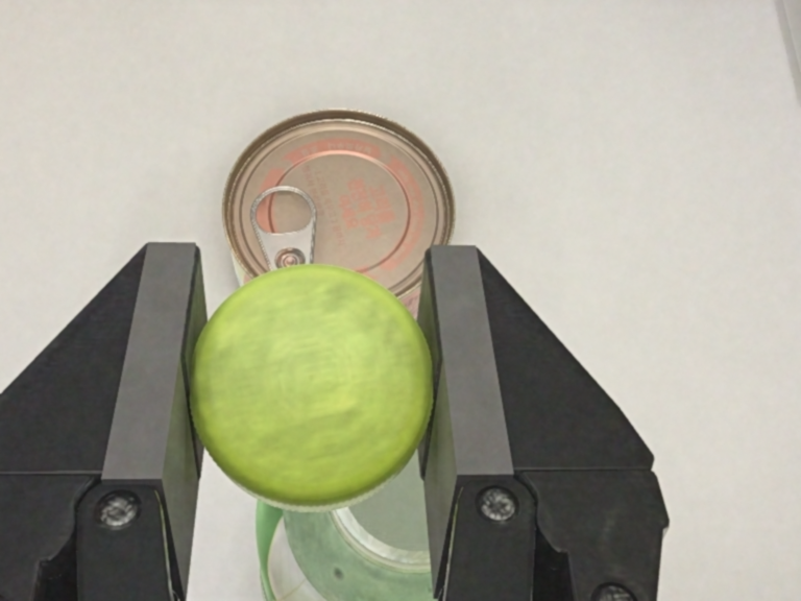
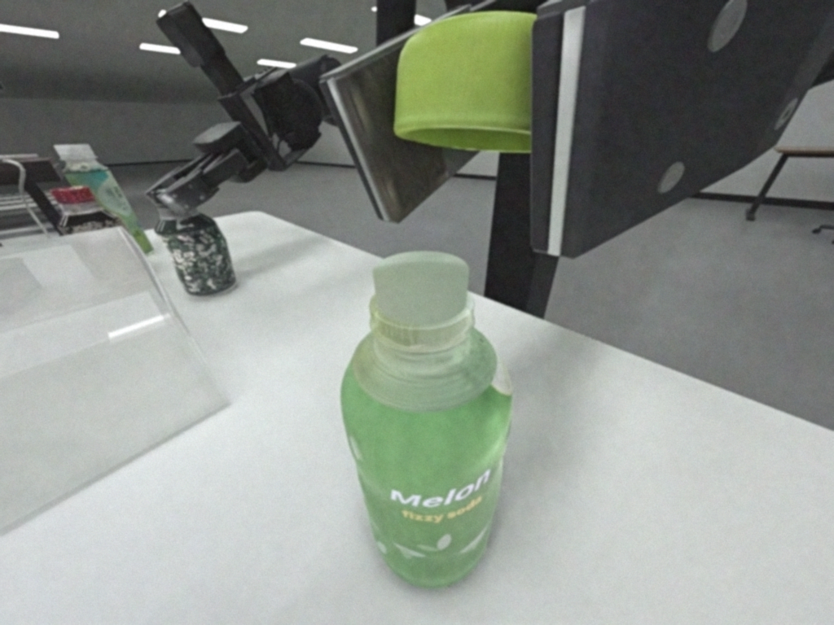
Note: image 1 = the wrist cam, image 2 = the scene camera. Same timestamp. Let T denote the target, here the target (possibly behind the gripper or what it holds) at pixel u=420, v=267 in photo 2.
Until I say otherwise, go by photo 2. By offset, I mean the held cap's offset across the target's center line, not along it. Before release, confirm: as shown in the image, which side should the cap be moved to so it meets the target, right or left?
Left
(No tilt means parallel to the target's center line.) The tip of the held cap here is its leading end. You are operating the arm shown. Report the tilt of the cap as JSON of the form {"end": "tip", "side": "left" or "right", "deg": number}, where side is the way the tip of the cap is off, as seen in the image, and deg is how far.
{"end": "tip", "side": "left", "deg": 5.7}
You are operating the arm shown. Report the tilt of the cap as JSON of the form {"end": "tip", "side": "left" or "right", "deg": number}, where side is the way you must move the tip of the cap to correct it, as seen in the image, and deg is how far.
{"end": "tip", "side": "right", "deg": 5.7}
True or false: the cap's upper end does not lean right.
false
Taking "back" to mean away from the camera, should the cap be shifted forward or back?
back
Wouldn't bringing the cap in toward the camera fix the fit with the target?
No
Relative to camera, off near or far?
Near
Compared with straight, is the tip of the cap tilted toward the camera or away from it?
The tip is tilted 7.4° toward the camera.
